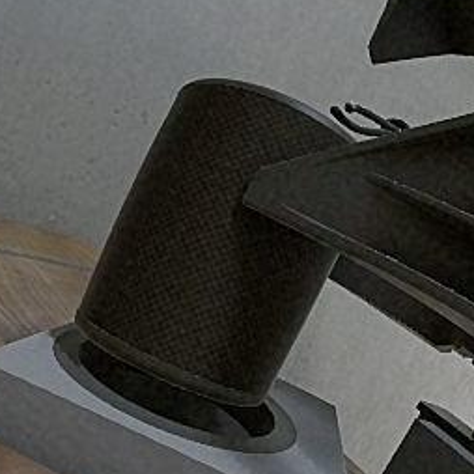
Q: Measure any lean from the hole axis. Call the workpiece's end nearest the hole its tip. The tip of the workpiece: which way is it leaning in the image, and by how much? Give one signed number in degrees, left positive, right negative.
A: 2.4°
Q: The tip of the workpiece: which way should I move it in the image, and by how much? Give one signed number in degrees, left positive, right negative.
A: -2.4°
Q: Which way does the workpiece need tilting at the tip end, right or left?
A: Right
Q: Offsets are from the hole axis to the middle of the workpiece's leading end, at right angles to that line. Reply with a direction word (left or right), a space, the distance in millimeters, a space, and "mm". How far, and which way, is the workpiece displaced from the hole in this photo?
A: left 6.8 mm
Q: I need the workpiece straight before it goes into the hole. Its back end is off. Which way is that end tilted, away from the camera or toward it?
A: Away from the camera.
